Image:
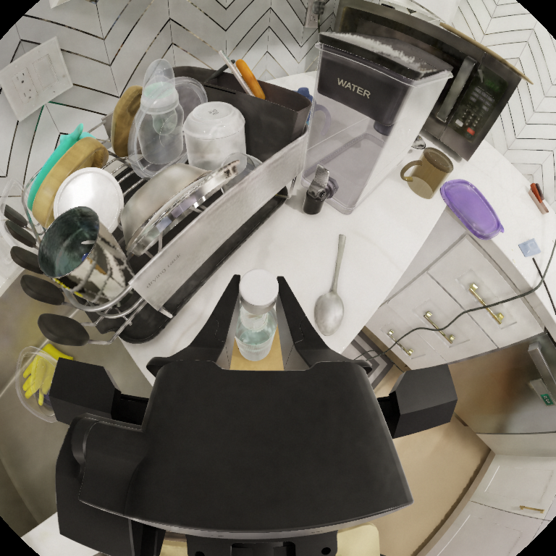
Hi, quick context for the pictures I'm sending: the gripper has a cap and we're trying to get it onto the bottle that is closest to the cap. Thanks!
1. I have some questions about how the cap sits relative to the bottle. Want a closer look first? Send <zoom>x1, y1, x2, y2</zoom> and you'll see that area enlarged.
<zoom>210, 270, 310, 370</zoom>
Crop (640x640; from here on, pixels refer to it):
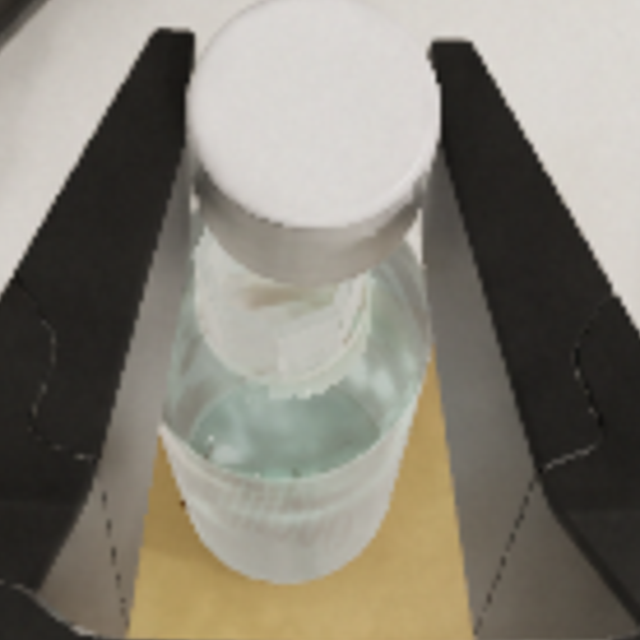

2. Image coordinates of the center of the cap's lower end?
(309,175)

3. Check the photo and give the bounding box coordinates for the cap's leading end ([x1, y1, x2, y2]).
[193, 67, 424, 287]

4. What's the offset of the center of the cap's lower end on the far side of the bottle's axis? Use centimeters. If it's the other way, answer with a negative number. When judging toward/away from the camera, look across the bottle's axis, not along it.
0.5

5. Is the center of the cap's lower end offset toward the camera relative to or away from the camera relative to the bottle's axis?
Away

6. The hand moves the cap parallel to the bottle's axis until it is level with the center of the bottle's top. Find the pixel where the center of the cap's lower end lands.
(308,210)

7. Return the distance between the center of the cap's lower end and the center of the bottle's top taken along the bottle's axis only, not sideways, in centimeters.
1.0 cm

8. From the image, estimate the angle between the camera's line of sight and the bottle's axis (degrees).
18.0°

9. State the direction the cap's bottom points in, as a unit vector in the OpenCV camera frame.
[-0.09, 0.37, 0.92]

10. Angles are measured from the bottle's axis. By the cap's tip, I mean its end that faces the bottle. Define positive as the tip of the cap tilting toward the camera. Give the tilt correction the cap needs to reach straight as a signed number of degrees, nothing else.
3.6

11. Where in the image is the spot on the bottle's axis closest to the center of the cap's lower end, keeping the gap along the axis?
(278,223)

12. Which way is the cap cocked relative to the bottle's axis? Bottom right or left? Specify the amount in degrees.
Left, 0.7°

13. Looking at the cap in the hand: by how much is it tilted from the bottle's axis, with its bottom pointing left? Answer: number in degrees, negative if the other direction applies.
0.7

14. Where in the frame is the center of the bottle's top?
(279,255)
